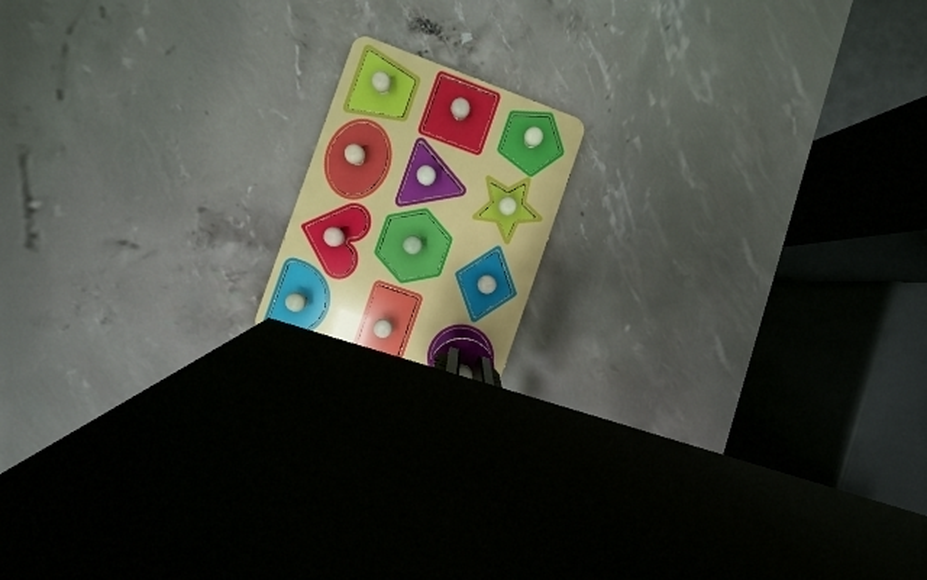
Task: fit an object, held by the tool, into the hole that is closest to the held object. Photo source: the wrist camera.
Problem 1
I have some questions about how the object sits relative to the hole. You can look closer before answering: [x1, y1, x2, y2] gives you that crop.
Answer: [370, 280, 520, 430]
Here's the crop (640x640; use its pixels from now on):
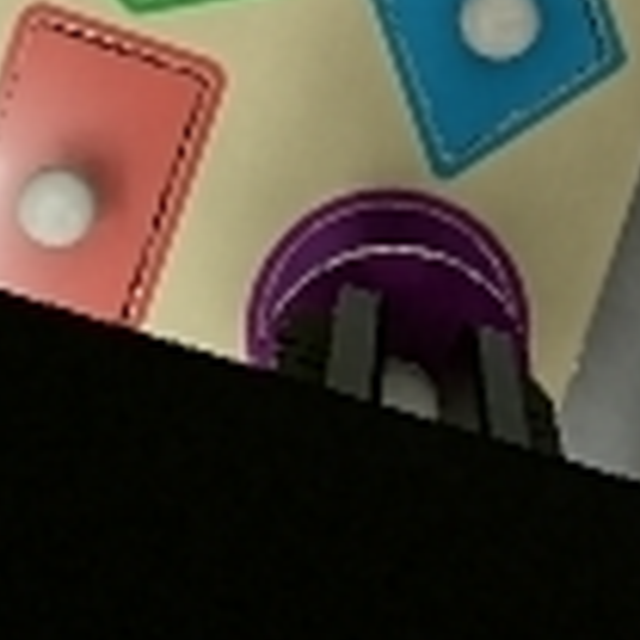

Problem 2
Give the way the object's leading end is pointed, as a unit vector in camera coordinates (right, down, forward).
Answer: [-0.04, -0.08, 1.00]

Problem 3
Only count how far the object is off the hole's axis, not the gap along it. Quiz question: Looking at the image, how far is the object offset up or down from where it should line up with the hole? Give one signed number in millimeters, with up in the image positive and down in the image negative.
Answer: -2.0 mm

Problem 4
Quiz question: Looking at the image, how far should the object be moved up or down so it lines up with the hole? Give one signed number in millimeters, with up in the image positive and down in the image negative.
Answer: +2.0 mm

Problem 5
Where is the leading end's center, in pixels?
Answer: x=392, y=381

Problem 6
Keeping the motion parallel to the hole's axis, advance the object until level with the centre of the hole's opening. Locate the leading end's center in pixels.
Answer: x=384, y=342

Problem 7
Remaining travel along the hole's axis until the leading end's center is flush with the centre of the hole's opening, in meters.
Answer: Hard to tell when looking along the axis: about 0.0130 to 0.0370 m. A look from the side would help.

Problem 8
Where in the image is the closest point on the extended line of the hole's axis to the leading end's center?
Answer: x=397, y=368

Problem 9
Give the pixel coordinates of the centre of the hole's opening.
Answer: x=388, y=330

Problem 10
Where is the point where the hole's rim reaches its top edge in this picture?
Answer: x=388, y=204
